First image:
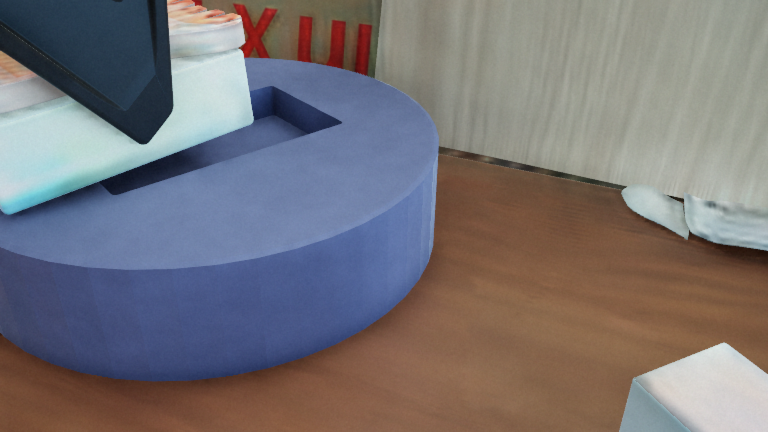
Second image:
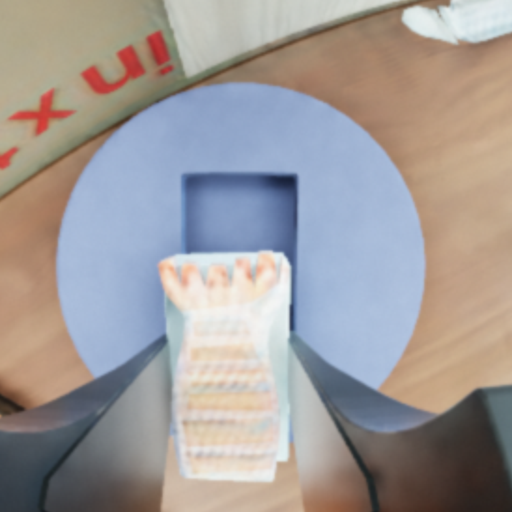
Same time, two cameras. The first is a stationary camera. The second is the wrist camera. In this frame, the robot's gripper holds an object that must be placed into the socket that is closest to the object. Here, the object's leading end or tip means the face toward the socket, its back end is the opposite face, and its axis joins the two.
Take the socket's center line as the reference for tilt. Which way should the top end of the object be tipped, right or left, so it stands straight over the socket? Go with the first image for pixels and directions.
It should be tipped right.
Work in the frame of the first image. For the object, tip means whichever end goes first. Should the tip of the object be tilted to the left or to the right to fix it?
The tip should be tilted to the left.
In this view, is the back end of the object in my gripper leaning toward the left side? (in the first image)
Yes
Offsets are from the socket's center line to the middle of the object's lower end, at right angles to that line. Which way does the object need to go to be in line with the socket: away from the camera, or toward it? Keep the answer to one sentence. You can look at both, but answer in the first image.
It needs to go away from the camera.
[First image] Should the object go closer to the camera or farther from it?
Farther
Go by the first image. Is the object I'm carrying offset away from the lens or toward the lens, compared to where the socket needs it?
It's offset toward the lens.
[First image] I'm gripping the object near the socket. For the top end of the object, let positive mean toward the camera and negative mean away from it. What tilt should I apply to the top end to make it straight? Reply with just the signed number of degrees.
-2
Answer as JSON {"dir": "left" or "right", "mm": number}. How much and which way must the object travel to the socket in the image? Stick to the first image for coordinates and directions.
{"dir": "right", "mm": 24.7}
